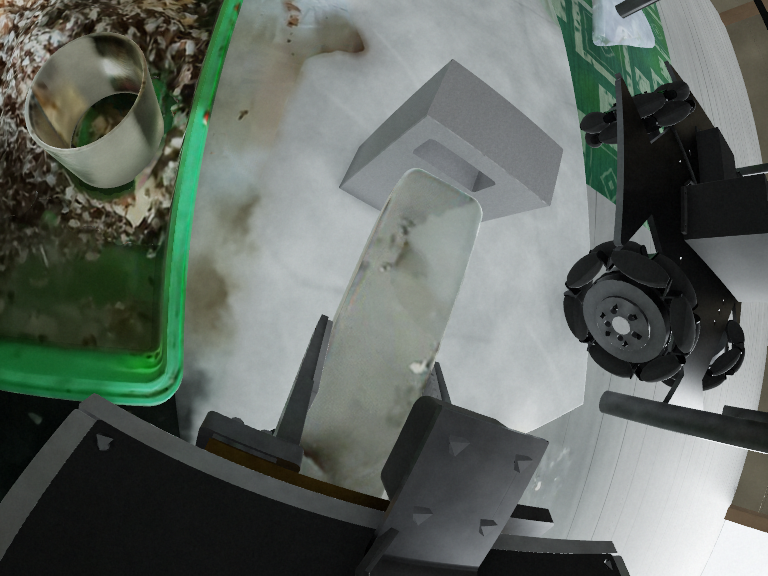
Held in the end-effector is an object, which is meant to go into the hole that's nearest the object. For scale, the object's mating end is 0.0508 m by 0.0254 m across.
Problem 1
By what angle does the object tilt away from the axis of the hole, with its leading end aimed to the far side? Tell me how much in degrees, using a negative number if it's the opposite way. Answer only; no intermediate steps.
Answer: +7
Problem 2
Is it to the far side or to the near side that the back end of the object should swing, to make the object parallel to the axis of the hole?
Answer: far side
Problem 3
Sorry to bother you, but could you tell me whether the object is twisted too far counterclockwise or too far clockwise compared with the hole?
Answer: Counterclockwise
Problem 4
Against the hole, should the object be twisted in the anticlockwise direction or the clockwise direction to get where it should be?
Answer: clockwise
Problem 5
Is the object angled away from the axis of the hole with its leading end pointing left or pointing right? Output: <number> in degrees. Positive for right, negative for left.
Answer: -1
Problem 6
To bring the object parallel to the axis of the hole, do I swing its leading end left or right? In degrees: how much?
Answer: 1 degree right
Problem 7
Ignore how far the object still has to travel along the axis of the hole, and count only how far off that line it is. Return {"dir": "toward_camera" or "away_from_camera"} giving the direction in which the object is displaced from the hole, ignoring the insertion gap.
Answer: {"dir": "toward_camera"}
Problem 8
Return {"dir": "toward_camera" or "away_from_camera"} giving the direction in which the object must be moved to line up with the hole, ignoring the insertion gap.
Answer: {"dir": "away_from_camera"}
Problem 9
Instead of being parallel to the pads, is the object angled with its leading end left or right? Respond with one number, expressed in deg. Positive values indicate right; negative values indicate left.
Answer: +1
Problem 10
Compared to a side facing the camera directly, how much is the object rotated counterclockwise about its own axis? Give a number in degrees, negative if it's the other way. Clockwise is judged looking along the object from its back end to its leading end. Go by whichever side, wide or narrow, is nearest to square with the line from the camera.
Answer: -14
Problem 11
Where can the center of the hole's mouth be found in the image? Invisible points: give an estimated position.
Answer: (454, 167)
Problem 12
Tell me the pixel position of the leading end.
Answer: (440, 191)
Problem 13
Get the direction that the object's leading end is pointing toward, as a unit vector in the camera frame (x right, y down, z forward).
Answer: [0.36, -0.89, 0.28]
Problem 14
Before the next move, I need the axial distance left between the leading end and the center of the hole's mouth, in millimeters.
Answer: 26
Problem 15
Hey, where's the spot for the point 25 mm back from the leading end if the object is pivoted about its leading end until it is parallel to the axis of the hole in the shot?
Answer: (425, 230)
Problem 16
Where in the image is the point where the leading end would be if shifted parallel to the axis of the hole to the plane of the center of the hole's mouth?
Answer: (454, 156)
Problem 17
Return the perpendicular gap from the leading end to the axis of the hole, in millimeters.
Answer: 13
